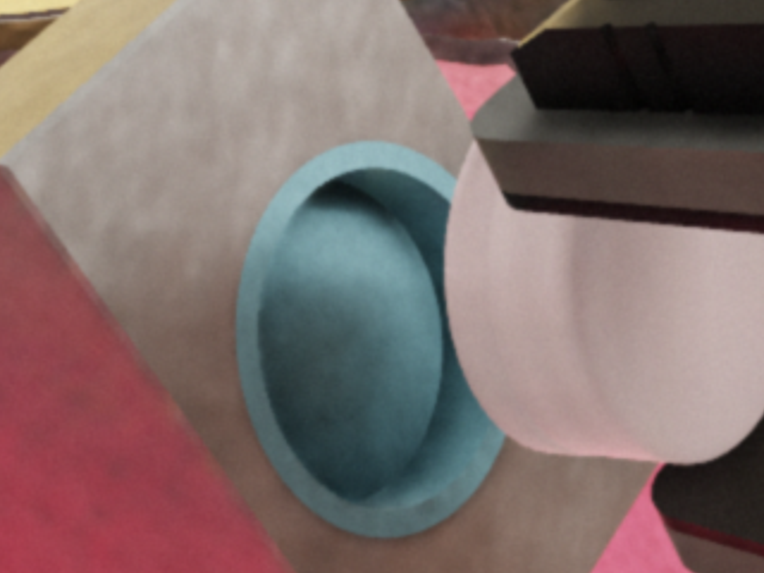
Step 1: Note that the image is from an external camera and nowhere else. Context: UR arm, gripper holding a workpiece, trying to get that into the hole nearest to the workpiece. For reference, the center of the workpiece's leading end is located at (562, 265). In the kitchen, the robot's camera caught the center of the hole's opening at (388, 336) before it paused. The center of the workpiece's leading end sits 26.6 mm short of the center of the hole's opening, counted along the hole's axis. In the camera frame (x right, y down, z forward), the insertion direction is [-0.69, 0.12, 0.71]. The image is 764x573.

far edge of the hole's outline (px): (502, 324)
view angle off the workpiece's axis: 54 degrees
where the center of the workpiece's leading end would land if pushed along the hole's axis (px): (354, 287)
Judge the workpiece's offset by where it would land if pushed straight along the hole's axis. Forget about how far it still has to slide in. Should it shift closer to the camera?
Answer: No
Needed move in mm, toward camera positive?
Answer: -4.0 mm
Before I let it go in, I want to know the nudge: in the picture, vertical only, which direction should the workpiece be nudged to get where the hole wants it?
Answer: Down
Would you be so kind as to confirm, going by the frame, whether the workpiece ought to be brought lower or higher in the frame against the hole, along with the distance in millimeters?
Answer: Lower, 5.2 mm
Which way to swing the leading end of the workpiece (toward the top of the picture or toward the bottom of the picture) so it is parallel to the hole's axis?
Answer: down
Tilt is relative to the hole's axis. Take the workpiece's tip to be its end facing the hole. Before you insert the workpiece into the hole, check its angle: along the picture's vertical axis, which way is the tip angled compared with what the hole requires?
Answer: Up
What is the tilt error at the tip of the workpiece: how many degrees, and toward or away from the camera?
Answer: 4° toward the camera
